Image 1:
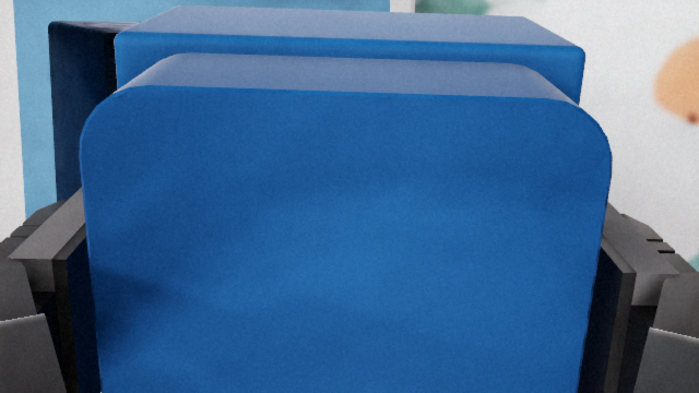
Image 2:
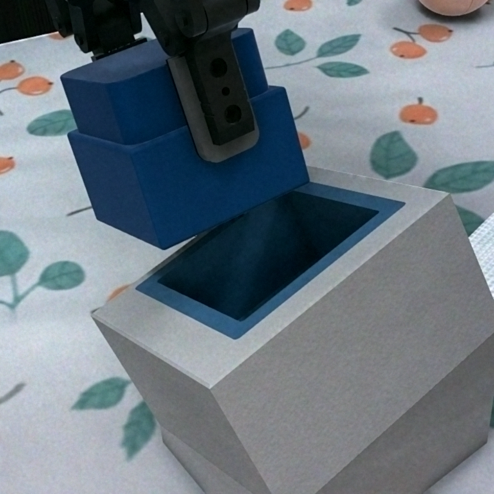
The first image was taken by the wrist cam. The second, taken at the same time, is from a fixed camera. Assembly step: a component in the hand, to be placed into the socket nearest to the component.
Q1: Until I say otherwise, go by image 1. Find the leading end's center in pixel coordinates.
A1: (346, 177)
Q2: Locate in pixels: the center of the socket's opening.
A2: (205, 175)
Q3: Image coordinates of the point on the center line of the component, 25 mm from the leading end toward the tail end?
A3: (344, 226)
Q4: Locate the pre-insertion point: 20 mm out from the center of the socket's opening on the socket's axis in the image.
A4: (184, 188)
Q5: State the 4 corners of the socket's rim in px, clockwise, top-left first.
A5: (47, 21), (356, 23), (353, 321), (62, 318)
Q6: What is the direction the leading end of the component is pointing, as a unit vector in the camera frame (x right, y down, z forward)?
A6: [0.01, -0.34, 0.94]
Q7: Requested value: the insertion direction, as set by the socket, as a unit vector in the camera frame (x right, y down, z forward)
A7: [0.00, -0.15, 0.99]
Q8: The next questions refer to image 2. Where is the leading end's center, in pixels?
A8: (200, 202)
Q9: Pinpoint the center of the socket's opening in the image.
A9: (263, 248)
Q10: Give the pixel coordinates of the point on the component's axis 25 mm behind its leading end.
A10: (181, 141)
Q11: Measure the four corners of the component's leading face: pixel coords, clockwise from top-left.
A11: (96, 221), (230, 162), (312, 182), (163, 252)
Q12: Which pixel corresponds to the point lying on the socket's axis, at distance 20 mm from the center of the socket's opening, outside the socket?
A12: (239, 202)
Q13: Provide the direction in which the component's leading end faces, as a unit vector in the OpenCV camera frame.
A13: [0.27, 0.90, 0.35]
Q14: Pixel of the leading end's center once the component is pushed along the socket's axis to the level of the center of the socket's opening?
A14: (218, 236)
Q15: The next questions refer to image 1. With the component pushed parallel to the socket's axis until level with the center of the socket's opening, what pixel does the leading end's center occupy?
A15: (347, 168)
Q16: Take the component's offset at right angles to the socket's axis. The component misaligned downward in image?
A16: No
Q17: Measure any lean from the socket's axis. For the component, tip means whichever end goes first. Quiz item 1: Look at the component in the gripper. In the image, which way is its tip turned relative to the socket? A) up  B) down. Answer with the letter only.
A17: A
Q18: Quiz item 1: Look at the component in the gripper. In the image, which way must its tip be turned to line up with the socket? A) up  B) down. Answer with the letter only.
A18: B
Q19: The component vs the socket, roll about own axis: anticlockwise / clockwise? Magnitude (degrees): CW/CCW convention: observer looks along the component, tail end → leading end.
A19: 1° clockwise
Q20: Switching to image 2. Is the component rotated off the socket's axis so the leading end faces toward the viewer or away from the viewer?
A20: toward
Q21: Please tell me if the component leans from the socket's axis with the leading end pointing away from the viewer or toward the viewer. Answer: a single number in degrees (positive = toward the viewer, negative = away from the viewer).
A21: 4
